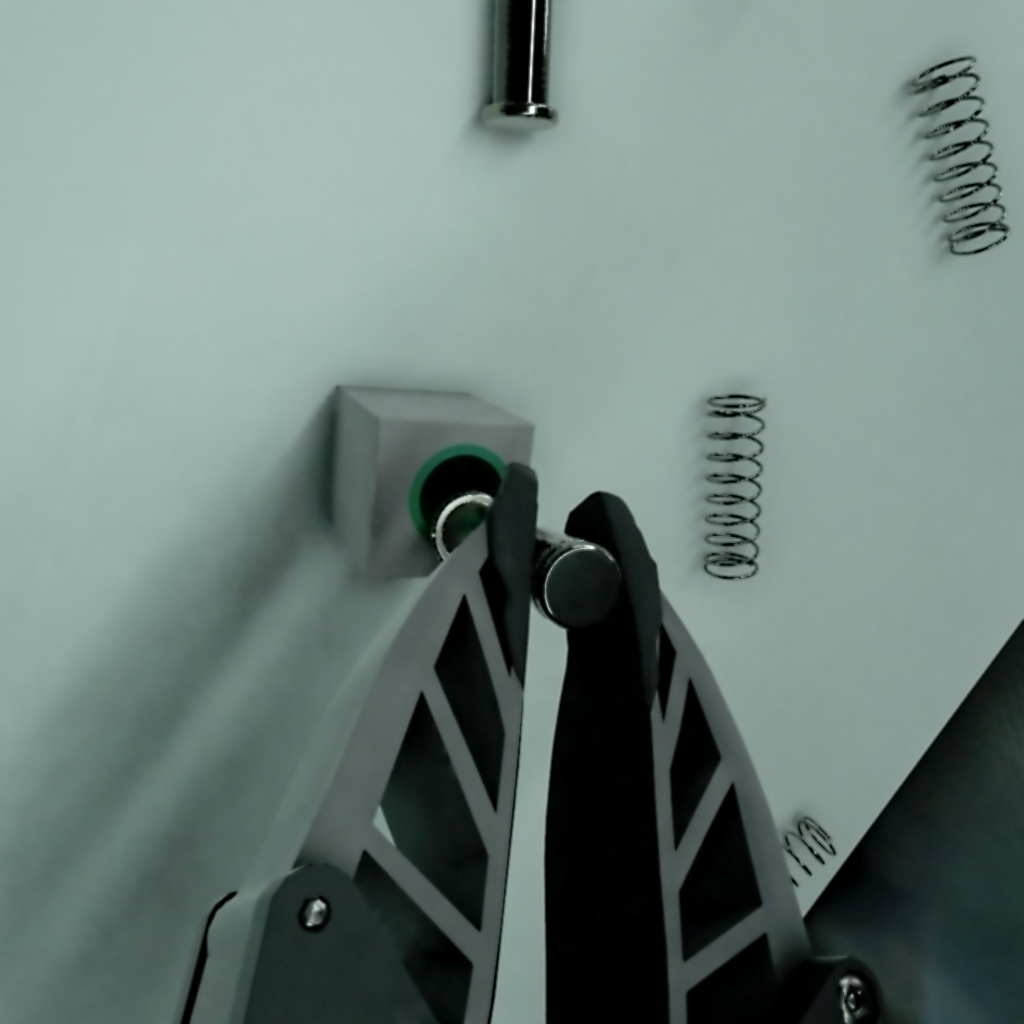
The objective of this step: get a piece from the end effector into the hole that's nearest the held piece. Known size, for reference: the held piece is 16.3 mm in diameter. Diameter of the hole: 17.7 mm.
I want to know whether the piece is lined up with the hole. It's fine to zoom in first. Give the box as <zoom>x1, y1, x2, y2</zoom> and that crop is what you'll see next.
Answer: <zoom>390, 390, 740, 740</zoom>
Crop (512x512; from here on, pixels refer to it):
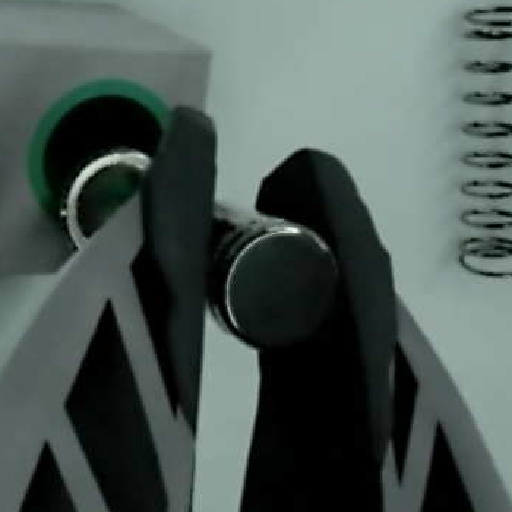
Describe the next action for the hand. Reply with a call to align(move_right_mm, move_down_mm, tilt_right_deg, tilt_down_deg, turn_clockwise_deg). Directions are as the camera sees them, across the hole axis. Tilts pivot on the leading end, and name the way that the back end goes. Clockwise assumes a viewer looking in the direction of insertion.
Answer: align(-0.4, -6.1, 5, 12, 0)
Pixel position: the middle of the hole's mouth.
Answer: (106, 158)
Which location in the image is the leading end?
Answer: (116, 206)
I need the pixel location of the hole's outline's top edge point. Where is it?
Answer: (104, 95)
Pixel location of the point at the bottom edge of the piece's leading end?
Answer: (120, 265)
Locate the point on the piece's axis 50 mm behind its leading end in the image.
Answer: (247, 272)
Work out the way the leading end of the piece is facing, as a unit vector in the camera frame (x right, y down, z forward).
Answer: [-0.30, -0.10, 0.95]
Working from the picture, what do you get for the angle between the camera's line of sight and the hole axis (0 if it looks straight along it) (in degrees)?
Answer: 26°
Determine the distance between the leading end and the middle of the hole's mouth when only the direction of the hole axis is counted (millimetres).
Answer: 3 mm
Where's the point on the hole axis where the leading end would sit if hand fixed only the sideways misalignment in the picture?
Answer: (112, 163)
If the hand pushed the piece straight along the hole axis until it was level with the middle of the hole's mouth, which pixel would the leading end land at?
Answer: (109, 200)
